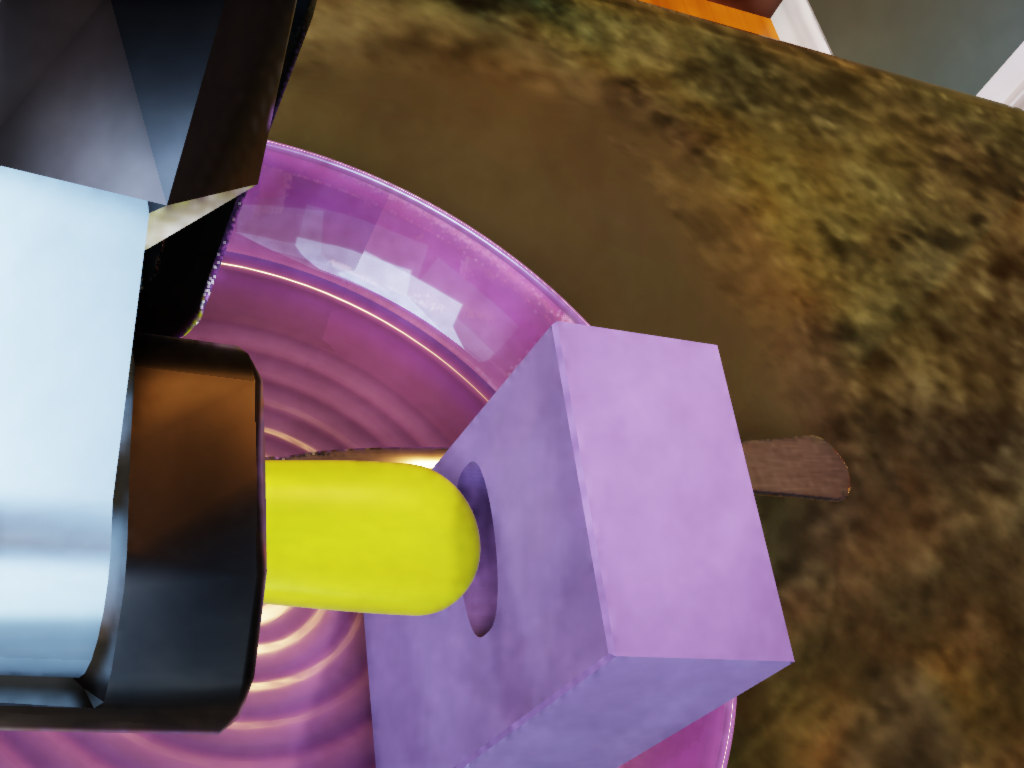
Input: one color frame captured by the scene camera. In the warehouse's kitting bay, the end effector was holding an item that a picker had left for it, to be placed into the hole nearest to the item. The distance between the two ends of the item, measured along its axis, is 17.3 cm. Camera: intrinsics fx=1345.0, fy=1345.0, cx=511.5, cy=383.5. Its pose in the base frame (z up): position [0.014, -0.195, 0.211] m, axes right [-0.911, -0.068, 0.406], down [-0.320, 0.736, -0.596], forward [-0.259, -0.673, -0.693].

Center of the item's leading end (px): [478, 540]
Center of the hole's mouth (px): [475, 547]
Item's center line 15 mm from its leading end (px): [381, 535]
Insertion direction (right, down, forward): [0.90, 0.11, 0.43]
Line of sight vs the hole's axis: 65.5°
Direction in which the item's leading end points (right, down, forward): [0.91, 0.10, 0.41]
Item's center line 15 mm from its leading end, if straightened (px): [382, 534]
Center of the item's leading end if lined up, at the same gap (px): [467, 546]
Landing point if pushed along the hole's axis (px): [486, 541]
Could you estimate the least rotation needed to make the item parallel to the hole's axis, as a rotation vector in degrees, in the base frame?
[0, -1, 0]
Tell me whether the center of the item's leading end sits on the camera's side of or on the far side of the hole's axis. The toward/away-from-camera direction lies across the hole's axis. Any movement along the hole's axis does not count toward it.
Camera's side
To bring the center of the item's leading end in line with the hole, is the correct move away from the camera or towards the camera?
Away
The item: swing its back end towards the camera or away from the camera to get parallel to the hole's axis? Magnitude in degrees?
1.2° towards
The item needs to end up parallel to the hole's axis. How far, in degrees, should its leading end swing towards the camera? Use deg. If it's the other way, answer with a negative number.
-1.2
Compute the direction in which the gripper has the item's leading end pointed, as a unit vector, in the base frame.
[-0.96, -0.26, 0.02]
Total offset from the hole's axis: 4 mm
